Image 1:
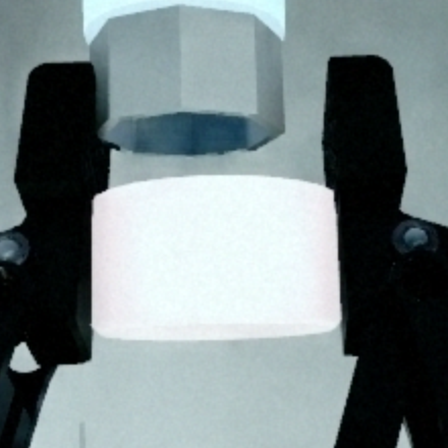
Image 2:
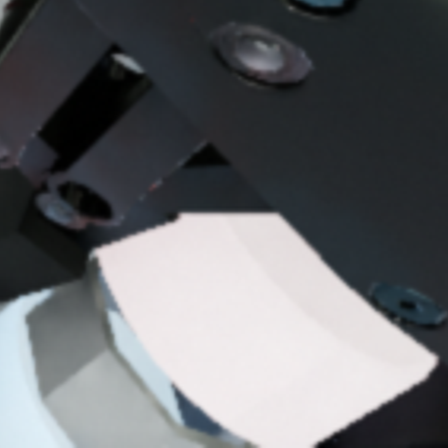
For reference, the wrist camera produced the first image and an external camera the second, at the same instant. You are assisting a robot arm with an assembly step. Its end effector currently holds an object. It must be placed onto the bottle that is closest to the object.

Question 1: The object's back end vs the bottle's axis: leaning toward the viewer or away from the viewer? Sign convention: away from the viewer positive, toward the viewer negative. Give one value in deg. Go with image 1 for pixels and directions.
0

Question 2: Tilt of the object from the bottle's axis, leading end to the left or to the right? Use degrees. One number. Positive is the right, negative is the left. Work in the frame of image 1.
0

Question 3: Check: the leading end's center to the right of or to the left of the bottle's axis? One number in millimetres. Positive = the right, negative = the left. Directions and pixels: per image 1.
+3.2

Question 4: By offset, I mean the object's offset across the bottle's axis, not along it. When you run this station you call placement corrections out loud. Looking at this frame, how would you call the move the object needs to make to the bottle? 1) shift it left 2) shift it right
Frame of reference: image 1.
1

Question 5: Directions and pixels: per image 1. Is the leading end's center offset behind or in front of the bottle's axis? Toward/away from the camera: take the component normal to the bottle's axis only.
in front

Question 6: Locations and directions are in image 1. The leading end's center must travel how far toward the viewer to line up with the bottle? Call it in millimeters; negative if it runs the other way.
-2.0
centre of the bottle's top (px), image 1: (187, 135)
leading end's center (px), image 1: (214, 202)
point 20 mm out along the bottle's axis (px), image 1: (191, 292)
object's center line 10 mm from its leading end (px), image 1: (216, 282)
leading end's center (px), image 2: (205, 291)
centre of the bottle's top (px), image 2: (178, 336)
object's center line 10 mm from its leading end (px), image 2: (268, 244)
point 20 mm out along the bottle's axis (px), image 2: (299, 246)
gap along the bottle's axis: 9.1 mm
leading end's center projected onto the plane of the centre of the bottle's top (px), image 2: (153, 331)
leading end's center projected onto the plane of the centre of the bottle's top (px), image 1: (213, 130)

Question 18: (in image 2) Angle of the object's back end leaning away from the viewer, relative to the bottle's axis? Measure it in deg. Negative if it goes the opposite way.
0
